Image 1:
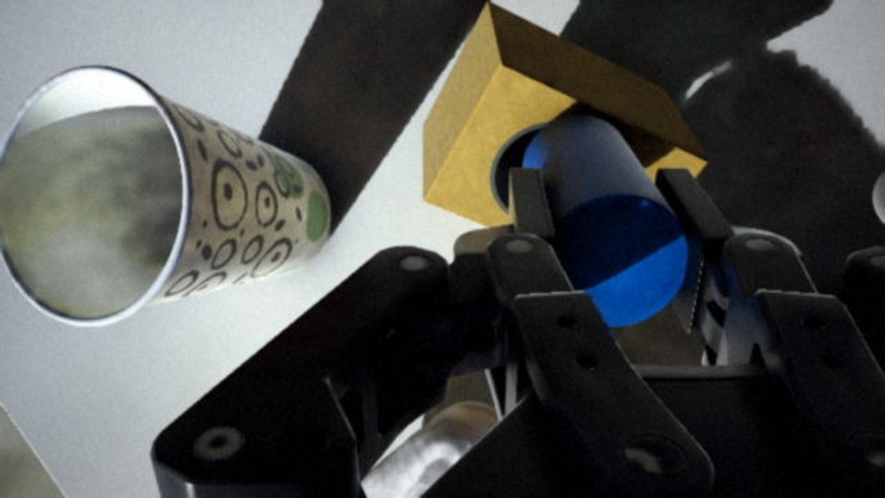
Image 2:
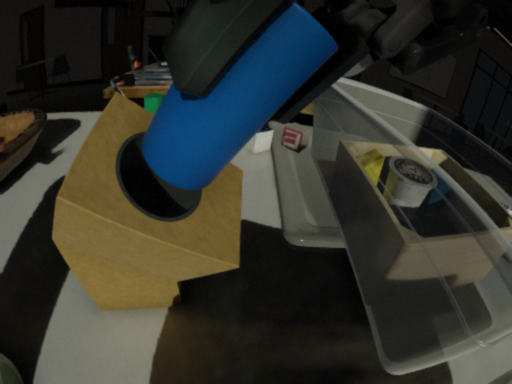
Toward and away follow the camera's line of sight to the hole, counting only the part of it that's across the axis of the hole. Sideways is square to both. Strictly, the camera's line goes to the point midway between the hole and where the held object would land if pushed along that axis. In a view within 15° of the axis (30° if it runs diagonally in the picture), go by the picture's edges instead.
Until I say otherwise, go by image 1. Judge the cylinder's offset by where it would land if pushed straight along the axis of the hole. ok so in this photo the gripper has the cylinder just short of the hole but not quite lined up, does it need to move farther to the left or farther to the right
farther to the left
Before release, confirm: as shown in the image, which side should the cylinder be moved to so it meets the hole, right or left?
Left
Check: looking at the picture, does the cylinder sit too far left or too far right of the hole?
Too far right
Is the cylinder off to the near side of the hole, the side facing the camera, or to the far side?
near
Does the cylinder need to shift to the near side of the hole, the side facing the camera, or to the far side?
far
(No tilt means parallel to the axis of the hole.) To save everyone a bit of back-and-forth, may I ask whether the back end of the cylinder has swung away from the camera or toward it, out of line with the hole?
Toward
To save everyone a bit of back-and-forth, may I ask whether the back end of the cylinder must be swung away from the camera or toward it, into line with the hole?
Away
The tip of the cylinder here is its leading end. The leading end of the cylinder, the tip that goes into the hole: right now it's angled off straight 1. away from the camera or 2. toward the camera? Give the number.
1
